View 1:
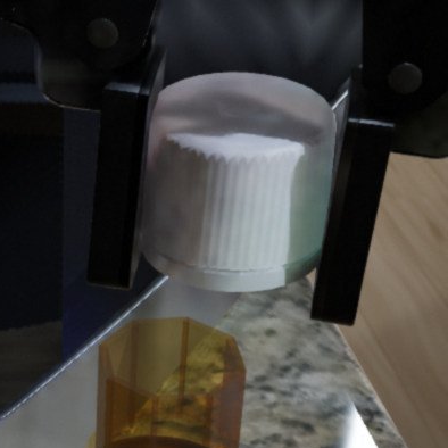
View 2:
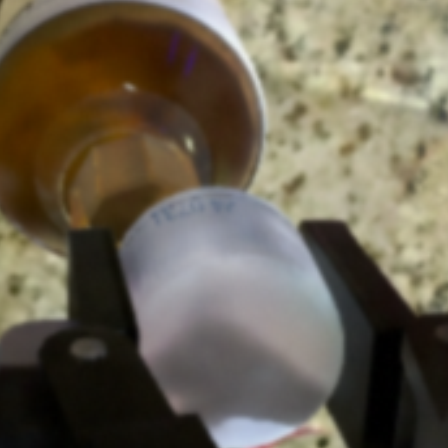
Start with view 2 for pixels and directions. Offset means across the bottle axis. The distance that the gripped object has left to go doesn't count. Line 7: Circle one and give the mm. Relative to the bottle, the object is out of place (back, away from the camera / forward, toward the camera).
Forward, toward the camera, 1.9 mm
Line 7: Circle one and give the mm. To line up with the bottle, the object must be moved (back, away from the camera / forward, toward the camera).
Back, away from the camera, 1.9 mm
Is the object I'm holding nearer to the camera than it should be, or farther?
It's nearer than it should be.
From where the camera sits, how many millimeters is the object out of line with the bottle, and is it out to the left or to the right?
9.1 mm, to the right
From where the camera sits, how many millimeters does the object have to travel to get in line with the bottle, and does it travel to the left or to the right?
9.1 mm, to the left
